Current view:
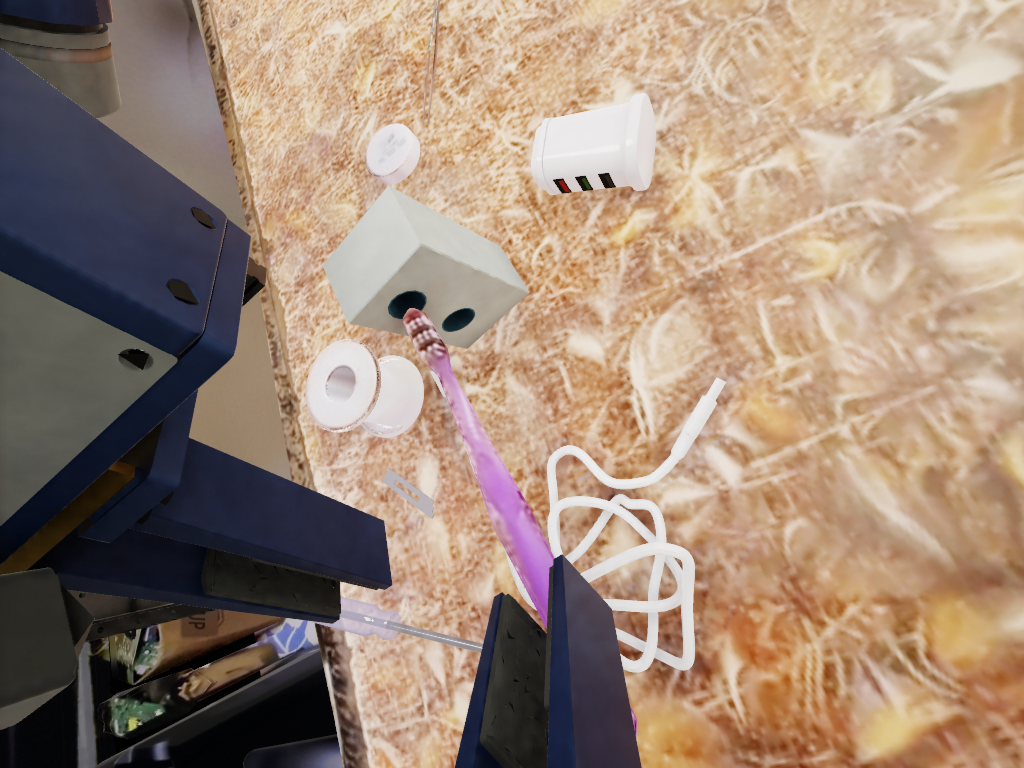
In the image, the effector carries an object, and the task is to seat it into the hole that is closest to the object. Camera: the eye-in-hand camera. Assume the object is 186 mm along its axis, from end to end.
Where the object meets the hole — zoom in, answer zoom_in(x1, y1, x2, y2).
zoom_in(340, 270, 490, 420)
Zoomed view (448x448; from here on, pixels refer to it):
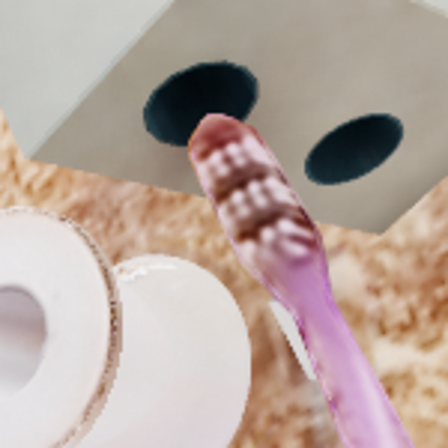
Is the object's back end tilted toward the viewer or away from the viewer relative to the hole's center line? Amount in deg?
toward, 7°
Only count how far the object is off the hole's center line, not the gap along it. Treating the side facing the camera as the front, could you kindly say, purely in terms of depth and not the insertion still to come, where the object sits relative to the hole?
Behind it
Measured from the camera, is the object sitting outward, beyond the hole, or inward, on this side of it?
Outward
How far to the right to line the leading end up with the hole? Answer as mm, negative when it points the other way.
-0.6
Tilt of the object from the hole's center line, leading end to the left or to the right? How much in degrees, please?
right, 1°
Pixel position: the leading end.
(216, 128)
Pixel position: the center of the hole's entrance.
(201, 106)
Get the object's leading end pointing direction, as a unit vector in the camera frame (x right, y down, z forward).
[-0.44, -0.77, 0.47]
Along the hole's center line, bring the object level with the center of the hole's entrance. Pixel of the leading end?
(209, 113)
